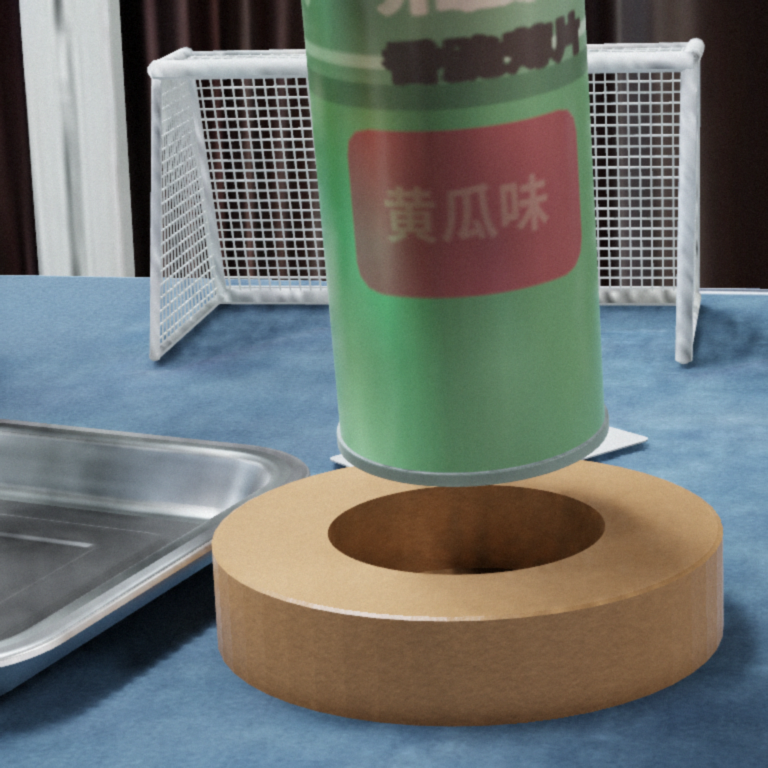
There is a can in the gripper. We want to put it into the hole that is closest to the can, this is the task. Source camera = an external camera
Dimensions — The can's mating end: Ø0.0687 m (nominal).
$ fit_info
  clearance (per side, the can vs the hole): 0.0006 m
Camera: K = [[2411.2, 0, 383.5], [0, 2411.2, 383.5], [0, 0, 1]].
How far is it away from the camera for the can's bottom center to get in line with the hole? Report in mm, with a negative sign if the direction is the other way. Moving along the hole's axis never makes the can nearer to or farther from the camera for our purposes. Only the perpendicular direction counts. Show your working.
Bottom at (472, 432), hole at (466, 527)
Gap along the axis ≈ 22.6 mm
Pushed straight in, it lands at (475, 517)
Its miss has a component of 9.5 px further from the camera
Scale that way ≈ 1.26 px/mm
Offset = 9.5 / 1.26 = 7.5 mm
Answer: -7.5
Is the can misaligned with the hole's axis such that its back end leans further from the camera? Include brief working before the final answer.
Bottom at (472, 432)
50 mm back along its center line: (459, 244)
If it were straight, that would be at (466, 239)
The difference has a component of 4.2 px nearer to the camera
At about 0.84 px/mm, that's 4.2 / 0.84 = 5.0 mm
Its back end leans asin(5.0 / 50) = 6° that way, so its bottom points further from the camera
Answer: no
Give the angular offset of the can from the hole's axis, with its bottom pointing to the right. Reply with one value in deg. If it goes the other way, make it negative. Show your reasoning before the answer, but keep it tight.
Bottom at (472, 432)
50 mm back along its center line: (459, 244)
If it were straight, that would be at (466, 239)
The difference has a component of 7.2 px to the left
At about 4.06 px/mm, that's 7.2 / 4.06 = 1.8 mm
Its back end leans asin(1.8 / 50) = 2° that way, so its bottom points to the right
Answer: 2
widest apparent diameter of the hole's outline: 277 px
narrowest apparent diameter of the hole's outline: 89 px
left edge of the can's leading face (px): (337, 441)
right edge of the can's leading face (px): (609, 424)
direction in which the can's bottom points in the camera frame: [0.08, 0.93, 0.36]
